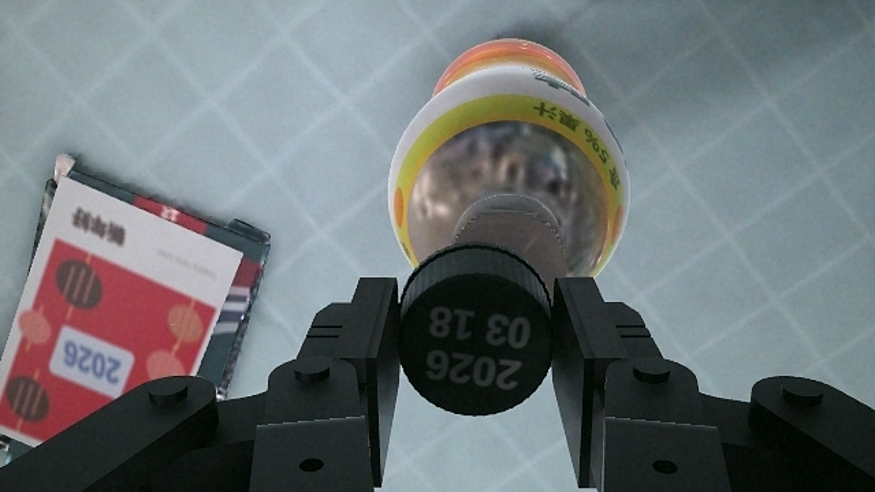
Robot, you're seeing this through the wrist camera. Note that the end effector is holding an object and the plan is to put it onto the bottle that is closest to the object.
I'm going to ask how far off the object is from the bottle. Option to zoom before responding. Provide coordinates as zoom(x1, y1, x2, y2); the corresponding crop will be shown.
zoom(330, 130, 620, 420)
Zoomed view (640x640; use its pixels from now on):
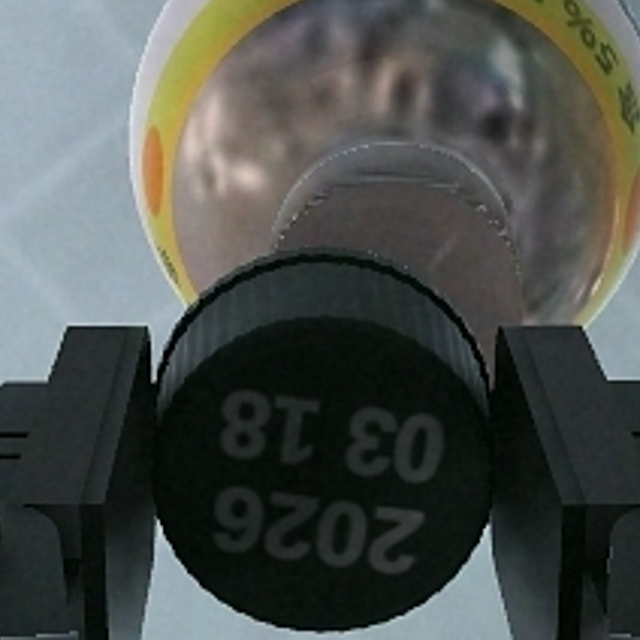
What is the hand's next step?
Tilt the object's tail end 2.6° left, pivoting on its leading end. Move the object 6.2 mm right and 5.0 mm closer to the camera. Then slide it straight on.
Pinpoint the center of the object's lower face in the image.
(321, 405)
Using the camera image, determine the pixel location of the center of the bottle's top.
(392, 310)
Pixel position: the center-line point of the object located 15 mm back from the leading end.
(323, 475)
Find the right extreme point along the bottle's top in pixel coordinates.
(524, 315)
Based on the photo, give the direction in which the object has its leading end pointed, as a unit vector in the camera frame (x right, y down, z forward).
[0.03, -0.31, 0.95]
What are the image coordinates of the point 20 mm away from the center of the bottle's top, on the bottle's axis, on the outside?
(392, 388)
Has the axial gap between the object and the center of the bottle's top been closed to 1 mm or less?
No
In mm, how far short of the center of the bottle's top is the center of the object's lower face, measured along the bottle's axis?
12.5 mm
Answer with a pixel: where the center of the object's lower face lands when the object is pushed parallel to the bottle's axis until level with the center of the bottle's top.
(325, 356)
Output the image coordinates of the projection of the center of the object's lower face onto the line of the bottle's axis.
(392, 356)
